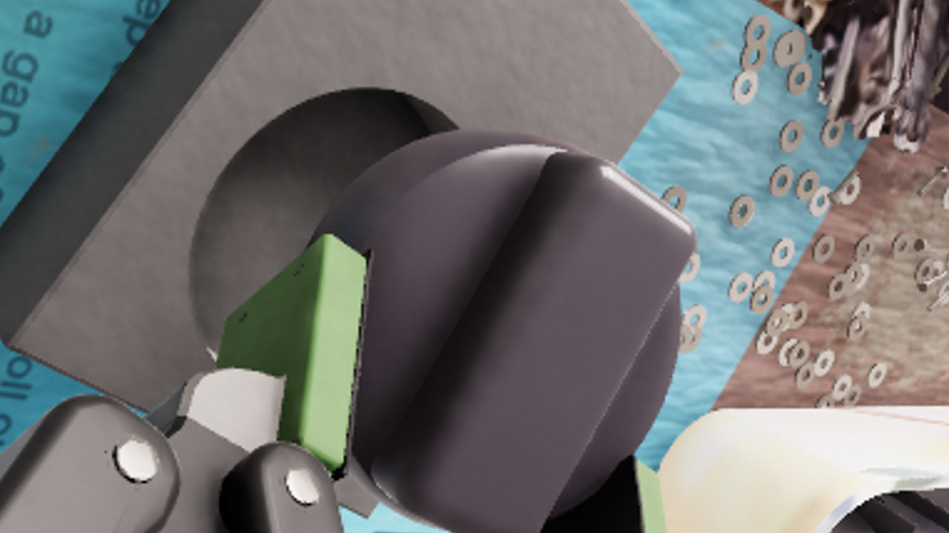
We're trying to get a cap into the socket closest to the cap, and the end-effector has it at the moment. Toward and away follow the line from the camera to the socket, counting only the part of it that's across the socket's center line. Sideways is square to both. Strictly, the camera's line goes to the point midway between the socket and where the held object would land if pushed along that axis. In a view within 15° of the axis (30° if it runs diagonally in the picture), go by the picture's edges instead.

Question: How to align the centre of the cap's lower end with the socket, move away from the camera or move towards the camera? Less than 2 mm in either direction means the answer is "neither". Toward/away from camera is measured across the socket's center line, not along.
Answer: neither
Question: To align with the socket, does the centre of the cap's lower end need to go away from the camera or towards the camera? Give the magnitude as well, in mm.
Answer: towards, 0.5 mm
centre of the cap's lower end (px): [472, 320]
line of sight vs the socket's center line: 35°
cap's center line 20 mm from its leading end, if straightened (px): [546, 371]
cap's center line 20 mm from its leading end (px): [530, 348]
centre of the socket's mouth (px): [351, 253]
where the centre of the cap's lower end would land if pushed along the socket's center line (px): [361, 242]
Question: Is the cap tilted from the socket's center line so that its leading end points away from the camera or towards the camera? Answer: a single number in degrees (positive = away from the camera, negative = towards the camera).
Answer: 14
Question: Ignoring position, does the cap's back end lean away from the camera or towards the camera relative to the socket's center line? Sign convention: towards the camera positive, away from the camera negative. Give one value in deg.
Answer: 14
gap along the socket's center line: 37.4 mm
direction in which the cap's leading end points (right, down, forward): [-0.45, -0.15, 0.88]
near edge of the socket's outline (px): [226, 165]
